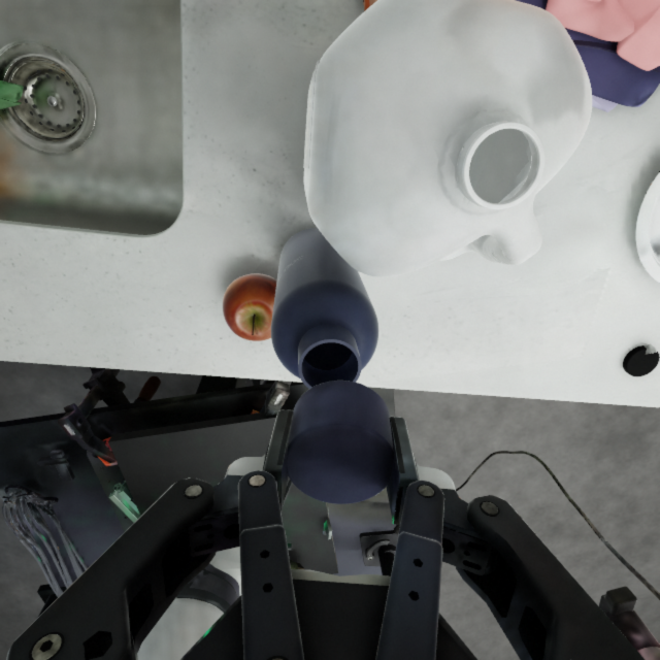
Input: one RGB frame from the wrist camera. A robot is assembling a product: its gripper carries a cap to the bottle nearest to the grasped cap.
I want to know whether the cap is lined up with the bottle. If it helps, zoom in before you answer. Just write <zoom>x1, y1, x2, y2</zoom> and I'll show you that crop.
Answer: <zoom>200, 260, 480, 540</zoom>
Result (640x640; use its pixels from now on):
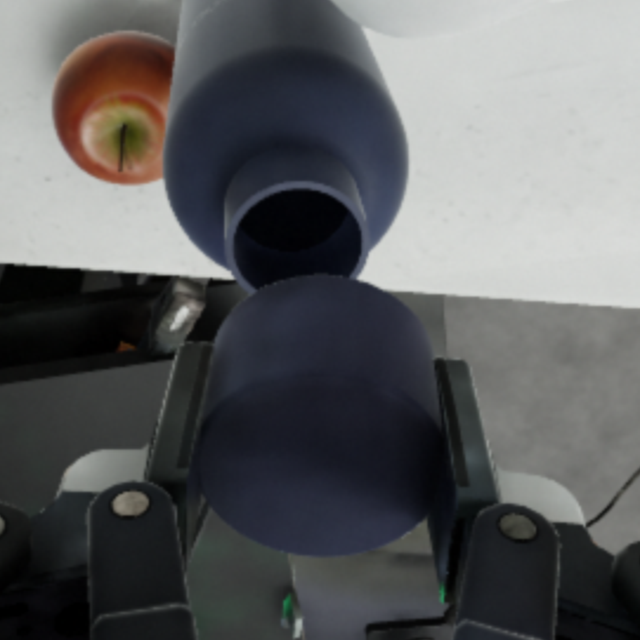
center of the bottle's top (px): (297, 246)
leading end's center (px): (323, 364)
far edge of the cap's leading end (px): (335, 446)
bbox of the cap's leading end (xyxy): [212, 271, 435, 447]
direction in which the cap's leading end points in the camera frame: [0.04, -0.47, 0.88]
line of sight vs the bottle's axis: 30 degrees
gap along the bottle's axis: 0.061 m
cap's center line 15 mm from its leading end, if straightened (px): (330, 416)
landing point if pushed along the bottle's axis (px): (300, 213)
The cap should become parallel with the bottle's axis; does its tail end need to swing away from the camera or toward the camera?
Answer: toward
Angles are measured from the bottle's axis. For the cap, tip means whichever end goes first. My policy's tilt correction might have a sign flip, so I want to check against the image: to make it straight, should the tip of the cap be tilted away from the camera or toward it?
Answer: The tip should be tilted away from the camera.
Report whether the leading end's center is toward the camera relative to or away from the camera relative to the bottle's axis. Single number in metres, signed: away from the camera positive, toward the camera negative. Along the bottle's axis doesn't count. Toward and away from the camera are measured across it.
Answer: -0.009
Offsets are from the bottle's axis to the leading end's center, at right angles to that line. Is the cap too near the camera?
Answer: Yes
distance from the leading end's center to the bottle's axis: 0.009 m
